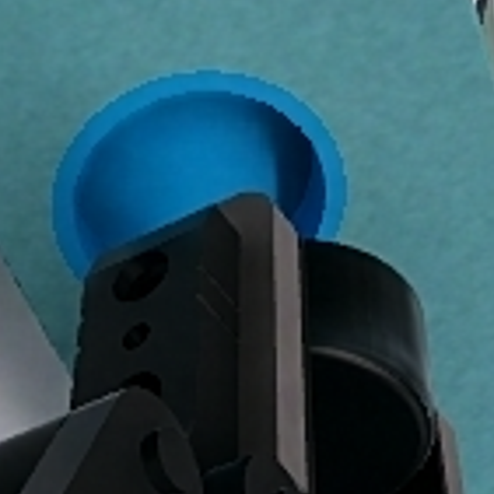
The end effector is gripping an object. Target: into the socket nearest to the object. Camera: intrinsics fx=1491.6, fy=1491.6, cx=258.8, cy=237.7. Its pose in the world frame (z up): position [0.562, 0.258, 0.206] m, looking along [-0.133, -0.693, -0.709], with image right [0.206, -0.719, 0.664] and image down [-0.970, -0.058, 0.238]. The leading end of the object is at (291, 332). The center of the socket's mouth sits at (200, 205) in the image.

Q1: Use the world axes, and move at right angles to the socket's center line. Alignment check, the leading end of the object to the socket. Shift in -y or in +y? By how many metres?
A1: +y, 0.005 m

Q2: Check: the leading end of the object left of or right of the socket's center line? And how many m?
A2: right, 0.007 m

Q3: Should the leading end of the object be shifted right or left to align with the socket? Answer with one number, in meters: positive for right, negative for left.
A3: -0.007

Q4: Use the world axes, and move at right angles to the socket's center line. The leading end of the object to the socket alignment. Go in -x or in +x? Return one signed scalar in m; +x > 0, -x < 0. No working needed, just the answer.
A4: -0.002

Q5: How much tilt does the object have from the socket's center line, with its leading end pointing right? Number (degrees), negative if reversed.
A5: 10

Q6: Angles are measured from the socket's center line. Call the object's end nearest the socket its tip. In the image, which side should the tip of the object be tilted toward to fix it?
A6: Left

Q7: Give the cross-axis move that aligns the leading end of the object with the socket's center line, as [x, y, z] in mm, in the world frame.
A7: [-2.4, 5.2, -3.9]

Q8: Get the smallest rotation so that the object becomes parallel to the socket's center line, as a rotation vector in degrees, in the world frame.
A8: [4, 12, -5]

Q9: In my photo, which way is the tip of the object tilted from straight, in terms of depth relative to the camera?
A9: Toward the camera

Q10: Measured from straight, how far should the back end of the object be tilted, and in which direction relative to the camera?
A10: 10°, toward the camera

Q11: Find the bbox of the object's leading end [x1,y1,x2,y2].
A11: [158, 236, 425, 417]

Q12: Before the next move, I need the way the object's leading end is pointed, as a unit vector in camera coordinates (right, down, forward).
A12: [-0.02, -0.69, 0.72]

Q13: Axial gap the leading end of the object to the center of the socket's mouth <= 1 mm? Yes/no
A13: no

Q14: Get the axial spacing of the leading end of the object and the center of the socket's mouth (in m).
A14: 0.031 m

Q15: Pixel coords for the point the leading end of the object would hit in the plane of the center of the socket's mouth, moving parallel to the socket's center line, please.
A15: (252, 197)

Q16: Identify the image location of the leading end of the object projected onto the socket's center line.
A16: (233, 342)
